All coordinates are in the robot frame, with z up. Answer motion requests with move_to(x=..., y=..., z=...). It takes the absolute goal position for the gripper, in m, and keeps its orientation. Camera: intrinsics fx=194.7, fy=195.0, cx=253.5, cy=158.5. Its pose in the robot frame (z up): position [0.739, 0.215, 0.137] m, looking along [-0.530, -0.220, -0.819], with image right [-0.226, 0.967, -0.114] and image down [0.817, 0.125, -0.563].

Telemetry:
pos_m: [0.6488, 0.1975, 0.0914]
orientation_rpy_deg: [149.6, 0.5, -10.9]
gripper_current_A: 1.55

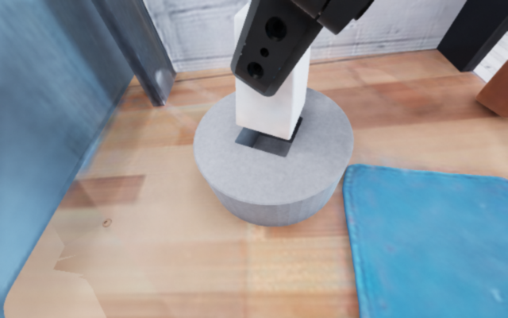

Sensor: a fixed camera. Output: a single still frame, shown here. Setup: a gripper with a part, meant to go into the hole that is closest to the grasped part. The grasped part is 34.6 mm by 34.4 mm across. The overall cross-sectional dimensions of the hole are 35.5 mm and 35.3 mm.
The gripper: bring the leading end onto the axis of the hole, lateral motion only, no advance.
move_to(x=0.6541, y=0.1967, z=0.0914)
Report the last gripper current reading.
1.55 A
